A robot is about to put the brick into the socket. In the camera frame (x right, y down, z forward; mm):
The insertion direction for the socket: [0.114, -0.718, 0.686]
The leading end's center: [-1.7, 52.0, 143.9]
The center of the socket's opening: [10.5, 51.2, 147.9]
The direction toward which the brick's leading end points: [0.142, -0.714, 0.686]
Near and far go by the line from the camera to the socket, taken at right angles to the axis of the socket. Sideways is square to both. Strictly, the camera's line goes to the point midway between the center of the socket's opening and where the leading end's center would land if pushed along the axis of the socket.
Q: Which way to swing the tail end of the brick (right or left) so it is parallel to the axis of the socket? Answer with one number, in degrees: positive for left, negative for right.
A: -2

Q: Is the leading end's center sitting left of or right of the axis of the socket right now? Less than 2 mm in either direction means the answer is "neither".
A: left

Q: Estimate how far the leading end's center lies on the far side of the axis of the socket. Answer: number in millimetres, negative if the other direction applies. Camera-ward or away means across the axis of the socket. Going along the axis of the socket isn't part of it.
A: -2
